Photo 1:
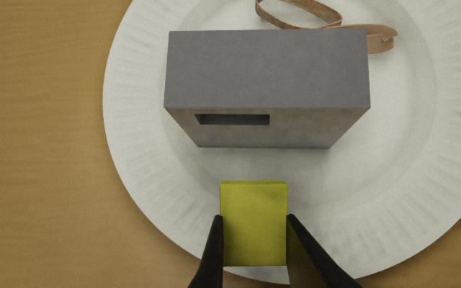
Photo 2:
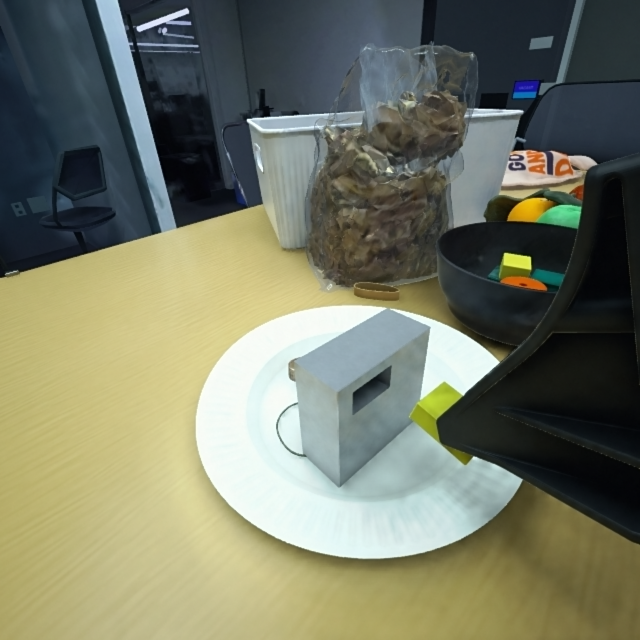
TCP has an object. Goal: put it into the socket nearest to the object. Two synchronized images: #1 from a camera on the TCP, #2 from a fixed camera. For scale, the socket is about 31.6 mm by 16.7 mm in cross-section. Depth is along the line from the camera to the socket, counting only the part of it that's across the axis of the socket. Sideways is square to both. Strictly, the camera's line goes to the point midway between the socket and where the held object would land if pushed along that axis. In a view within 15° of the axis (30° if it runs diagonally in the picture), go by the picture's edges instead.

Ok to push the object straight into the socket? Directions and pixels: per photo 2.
No. Tilt the object's rear end 9° up in the image and 11° toward the camera, pivoting on its leading end. Roll it 7° counterclockwise, as seen from its rear end. Shift the object 11.0 mm down in the image. Then guide it straight in.

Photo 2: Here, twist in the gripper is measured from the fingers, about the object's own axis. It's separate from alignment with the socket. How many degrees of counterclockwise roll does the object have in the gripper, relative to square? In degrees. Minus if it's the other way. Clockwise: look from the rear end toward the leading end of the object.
0
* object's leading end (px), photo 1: (252, 181)
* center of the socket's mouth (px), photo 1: (233, 119)
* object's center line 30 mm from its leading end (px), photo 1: (252, 256)
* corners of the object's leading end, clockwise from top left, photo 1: (219, 180), (282, 179), (288, 183), (219, 184)
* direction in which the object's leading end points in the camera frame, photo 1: [0.00, -1.00, -0.03]
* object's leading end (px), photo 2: (426, 398)
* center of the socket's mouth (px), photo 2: (372, 389)
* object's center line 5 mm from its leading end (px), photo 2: (435, 404)
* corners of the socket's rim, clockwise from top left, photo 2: (352, 392), (391, 364), (389, 387), (352, 415)
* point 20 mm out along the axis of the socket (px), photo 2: (402, 409)
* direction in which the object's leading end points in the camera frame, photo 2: [-0.67, -0.56, 0.49]
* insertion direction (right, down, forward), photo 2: [-0.67, -0.37, 0.64]
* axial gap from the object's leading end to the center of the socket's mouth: 27.4 mm
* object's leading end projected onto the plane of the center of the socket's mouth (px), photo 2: (383, 372)
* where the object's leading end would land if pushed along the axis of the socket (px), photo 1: (253, 115)
